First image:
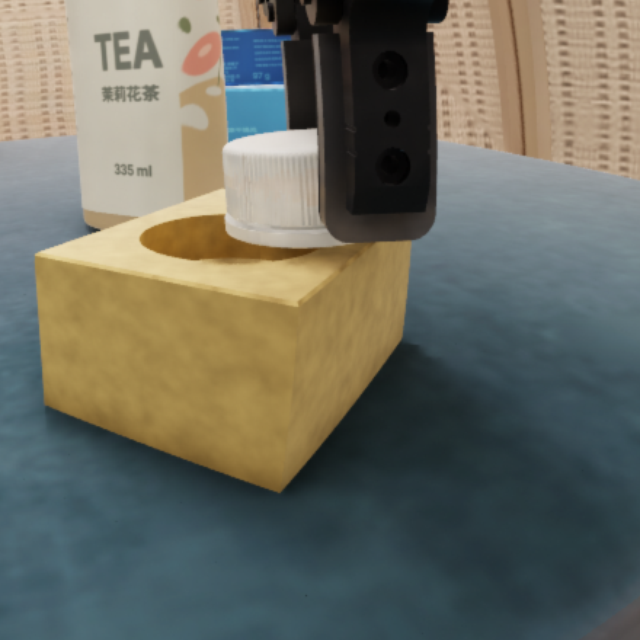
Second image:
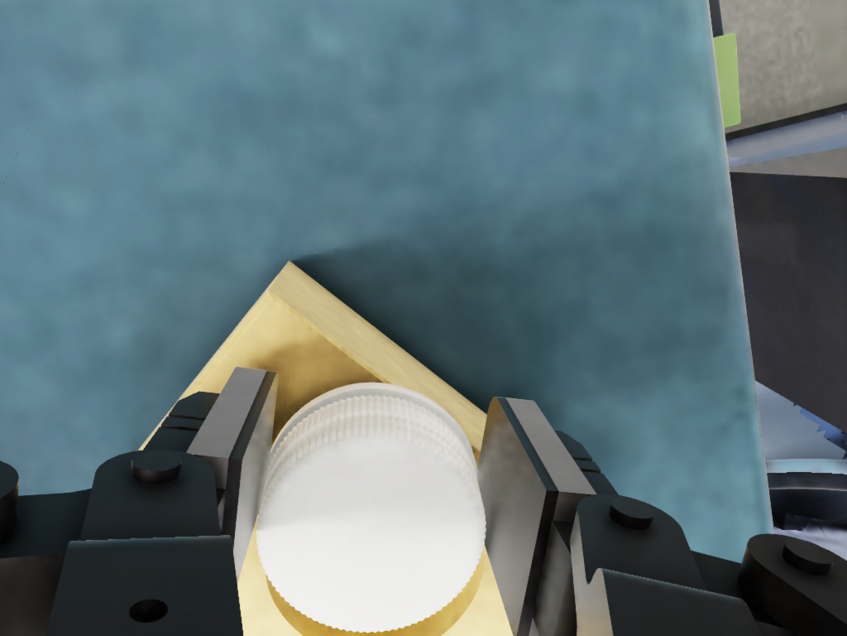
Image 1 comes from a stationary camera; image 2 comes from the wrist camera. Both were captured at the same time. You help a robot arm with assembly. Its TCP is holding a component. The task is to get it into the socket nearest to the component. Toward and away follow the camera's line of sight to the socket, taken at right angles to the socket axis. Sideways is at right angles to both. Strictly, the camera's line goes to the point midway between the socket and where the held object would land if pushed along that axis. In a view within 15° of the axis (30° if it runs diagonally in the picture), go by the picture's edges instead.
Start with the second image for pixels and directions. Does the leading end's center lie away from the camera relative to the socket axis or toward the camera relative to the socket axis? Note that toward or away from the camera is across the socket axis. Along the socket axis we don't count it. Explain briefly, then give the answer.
The second image: leading end at (371, 480), socket at (376, 562)
The first image: leading end at (309, 223), socket at (233, 235)
Let g be the gap along the axis, d the offset away from the second image's camera, and s the offset to the right in the second image
s ≈ -0.4 mm
In the second image it looks -14.2 mm out along the axis: 0.52 g + 0.85 d = -14.2
In the first image it looks 2.5 mm out along the axis: 0.97 g - 0.05 d - 0.25 s = 2.5
Solving: g = 1.6 mm, d = -17.7 mm
Answer: Toward
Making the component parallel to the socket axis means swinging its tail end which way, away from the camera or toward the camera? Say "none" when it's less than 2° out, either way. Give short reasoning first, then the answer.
If it were straight, the component would be seen about 25° from end-on
It's seen about 29° from end-on
Its tail end leans 29 - 25 = 4° away from the camera, so its leading end points toward the camera
Answer: Toward
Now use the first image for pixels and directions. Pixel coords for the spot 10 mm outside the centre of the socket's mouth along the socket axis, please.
(233, 189)
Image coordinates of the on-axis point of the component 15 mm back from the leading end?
(305, 155)
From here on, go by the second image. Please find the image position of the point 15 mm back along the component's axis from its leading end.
(372, 526)
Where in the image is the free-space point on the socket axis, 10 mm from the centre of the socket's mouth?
(377, 594)
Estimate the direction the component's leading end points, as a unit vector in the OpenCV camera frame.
[-0.08, -0.28, 0.96]
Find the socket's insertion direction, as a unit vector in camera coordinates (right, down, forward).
[-0.08, -0.22, 0.97]
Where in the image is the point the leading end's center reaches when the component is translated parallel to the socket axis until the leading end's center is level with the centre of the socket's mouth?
(371, 476)
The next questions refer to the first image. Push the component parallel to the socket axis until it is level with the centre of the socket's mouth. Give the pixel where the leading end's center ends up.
(309, 230)
